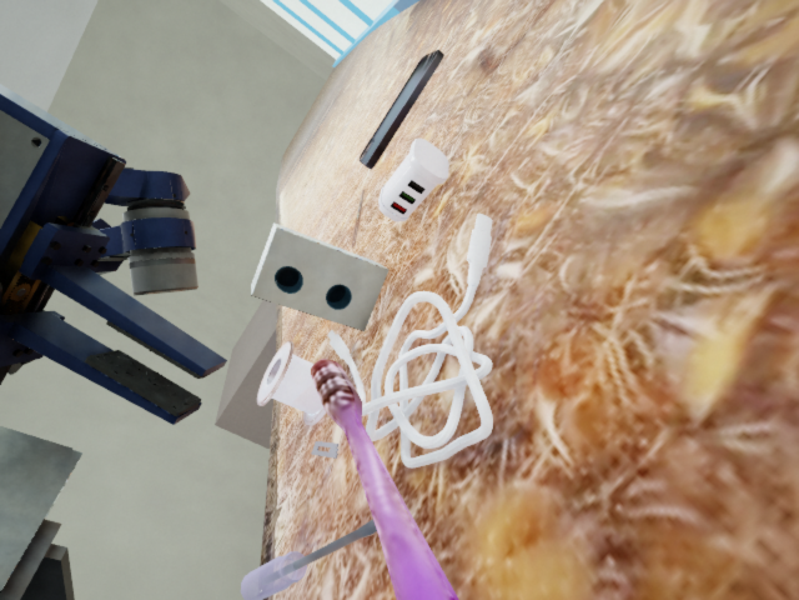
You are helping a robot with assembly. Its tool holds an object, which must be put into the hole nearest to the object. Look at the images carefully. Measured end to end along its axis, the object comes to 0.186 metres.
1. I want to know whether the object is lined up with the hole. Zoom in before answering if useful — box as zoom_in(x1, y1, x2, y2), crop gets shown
zoom_in(190, 240, 470, 520)
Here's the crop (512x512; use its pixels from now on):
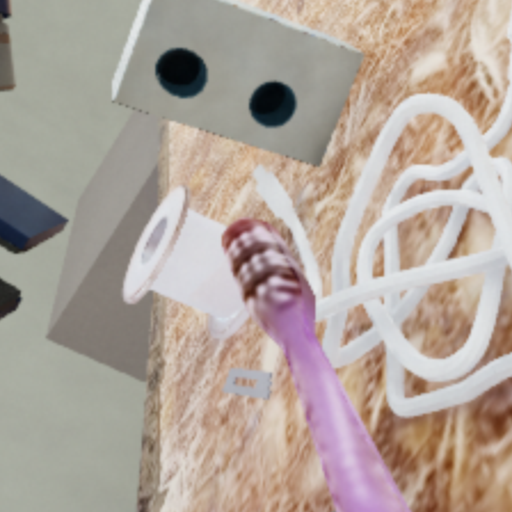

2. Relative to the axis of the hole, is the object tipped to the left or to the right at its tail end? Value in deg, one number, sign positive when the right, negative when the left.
5

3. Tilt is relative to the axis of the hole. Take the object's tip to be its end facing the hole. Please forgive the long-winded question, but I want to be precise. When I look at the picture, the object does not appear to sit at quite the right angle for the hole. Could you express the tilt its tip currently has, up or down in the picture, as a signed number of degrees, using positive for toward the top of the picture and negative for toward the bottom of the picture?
+13°

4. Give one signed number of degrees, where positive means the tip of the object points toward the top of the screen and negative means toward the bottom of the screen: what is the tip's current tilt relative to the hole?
13

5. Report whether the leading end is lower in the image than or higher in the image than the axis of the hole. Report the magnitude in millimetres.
Lower, 4 mm

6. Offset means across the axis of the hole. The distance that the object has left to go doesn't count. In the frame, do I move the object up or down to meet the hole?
up
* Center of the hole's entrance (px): (181, 73)
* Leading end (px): (246, 229)
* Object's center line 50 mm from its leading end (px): (318, 391)
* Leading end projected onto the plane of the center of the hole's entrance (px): (184, 82)
